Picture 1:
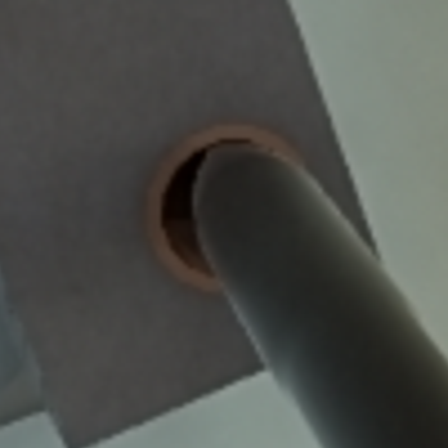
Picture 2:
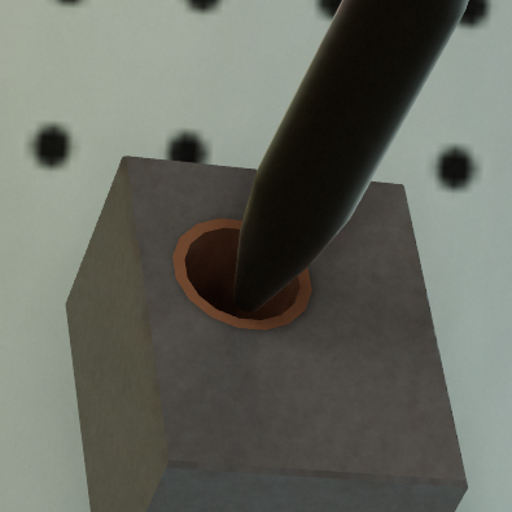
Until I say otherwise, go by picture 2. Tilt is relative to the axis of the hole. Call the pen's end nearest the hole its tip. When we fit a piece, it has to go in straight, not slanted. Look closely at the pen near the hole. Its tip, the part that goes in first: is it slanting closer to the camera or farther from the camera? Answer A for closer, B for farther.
A
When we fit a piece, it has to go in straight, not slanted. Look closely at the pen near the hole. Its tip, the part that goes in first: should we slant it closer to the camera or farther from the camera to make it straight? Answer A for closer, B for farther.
B
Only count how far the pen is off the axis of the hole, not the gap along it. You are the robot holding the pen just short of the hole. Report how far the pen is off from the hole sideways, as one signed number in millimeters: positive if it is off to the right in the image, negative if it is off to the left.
+1.7 mm
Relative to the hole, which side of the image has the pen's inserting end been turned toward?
Left
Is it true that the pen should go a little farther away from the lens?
Yes
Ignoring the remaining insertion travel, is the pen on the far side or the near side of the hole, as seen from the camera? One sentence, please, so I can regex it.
It is on the near side.
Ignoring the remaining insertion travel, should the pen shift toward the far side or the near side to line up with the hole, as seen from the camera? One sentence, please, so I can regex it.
It should shift toward the far side.
